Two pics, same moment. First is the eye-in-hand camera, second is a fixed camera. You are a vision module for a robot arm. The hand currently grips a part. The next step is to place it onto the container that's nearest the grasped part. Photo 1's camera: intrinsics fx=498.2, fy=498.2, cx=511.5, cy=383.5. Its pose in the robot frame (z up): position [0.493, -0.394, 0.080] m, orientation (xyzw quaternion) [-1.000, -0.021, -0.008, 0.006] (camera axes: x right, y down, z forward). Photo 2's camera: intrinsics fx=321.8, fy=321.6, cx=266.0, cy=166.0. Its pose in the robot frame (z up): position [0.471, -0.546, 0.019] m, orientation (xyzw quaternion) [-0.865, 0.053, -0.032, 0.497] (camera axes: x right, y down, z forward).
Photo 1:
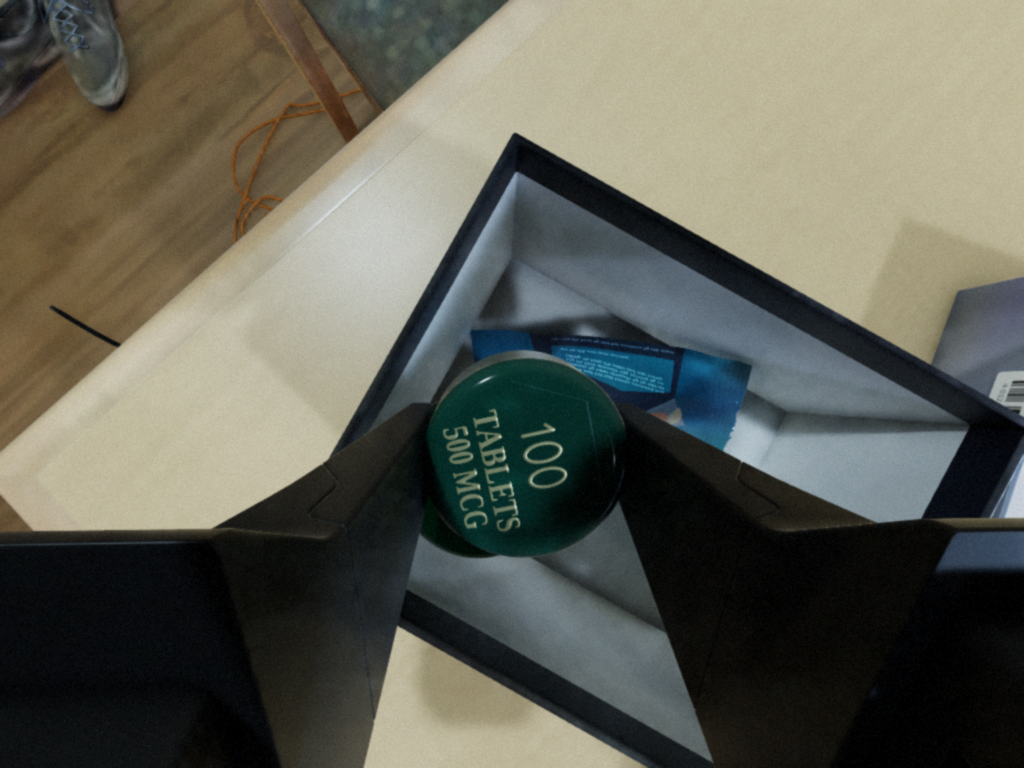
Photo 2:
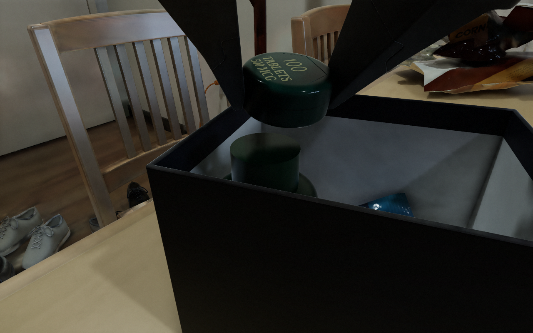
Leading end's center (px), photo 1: x=520, y=437
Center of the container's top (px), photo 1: x=473, y=492
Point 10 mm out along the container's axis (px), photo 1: x=470, y=500
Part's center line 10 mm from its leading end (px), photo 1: x=524, y=451
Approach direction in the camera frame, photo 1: [-0.02, 0.01, 1.00]
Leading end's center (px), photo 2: x=284, y=104
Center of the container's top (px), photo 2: x=265, y=147
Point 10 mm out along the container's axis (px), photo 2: x=265, y=126
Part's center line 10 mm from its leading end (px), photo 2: x=286, y=85
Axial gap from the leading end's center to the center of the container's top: 14 mm
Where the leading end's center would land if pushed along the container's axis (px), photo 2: x=283, y=131
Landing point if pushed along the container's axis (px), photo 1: x=518, y=432
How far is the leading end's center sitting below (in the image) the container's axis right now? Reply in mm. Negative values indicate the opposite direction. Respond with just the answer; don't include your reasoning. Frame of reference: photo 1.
-15
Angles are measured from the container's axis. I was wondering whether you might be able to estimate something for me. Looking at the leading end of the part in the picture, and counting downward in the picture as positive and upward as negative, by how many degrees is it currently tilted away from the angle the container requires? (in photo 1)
-11°
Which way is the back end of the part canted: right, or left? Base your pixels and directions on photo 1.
It's canted right.
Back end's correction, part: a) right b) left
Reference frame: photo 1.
b
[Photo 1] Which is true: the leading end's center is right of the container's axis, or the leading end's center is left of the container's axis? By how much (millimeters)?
11 mm right
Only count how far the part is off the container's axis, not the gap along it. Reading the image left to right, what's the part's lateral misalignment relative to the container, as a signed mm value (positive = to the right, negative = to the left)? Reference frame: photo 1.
+11 mm
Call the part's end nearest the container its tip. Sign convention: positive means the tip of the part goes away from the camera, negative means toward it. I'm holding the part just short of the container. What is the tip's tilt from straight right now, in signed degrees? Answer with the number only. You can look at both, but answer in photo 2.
10
